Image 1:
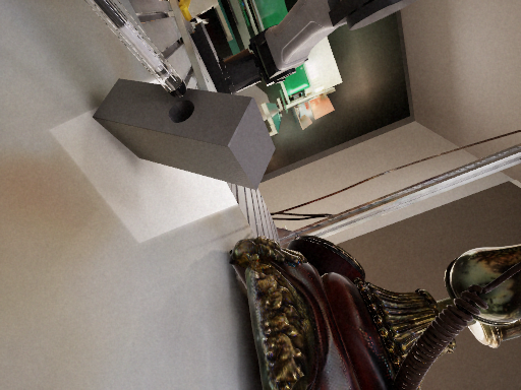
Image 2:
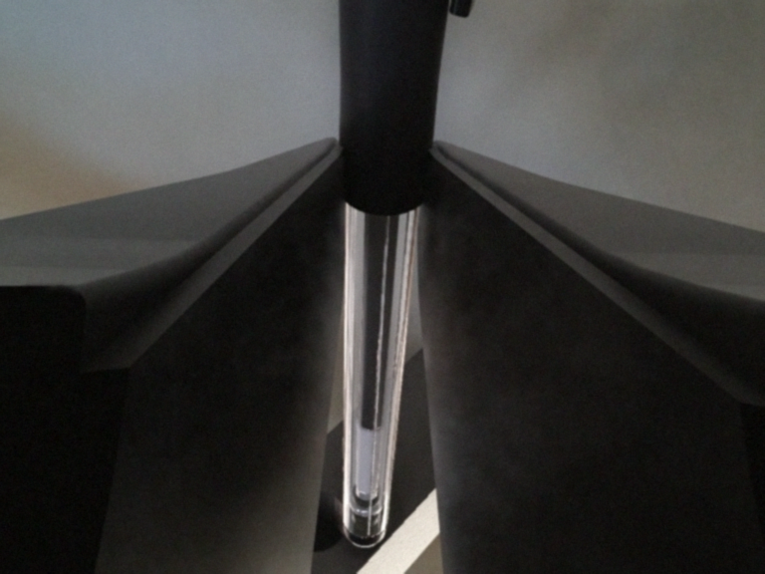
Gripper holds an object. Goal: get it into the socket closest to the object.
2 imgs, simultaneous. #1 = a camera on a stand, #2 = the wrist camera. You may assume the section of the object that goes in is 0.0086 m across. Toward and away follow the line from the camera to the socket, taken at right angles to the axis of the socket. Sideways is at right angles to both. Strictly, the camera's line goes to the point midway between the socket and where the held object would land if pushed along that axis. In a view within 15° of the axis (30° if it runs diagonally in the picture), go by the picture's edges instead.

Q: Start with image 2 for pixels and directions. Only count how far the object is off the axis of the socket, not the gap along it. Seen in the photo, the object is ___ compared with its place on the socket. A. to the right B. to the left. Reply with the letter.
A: A
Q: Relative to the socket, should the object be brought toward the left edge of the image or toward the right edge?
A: It should be brought toward the left edge.
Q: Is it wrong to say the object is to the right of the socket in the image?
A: No
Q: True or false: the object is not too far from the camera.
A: True
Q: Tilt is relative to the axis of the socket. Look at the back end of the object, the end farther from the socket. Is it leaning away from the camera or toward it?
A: Away
